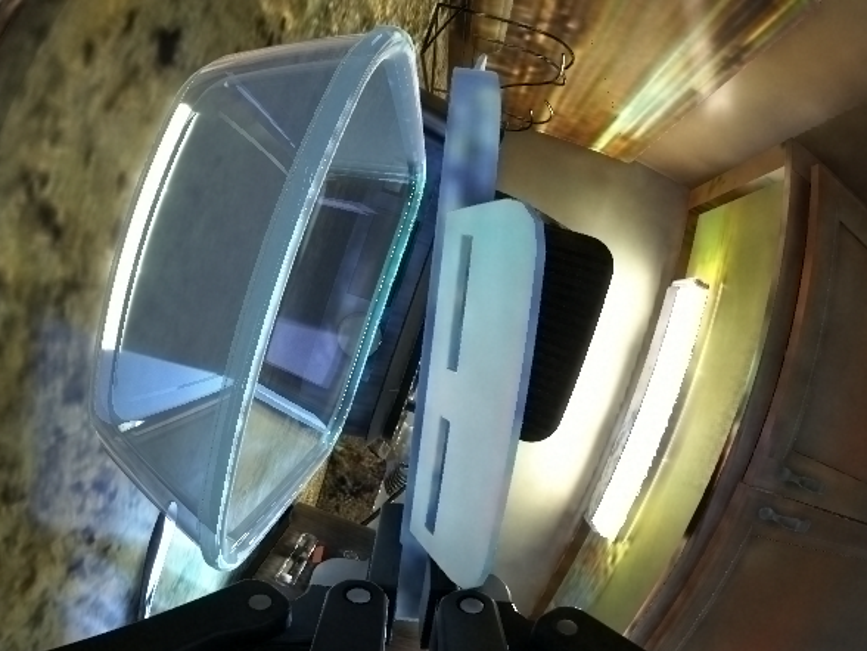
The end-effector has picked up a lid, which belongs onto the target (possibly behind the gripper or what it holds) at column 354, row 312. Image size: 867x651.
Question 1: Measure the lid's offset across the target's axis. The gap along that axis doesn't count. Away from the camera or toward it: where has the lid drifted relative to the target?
Away from it
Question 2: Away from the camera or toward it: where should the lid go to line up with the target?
Toward it
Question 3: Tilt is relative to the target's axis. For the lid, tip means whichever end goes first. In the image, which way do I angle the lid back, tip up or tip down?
Tip up
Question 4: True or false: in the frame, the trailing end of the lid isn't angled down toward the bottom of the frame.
True
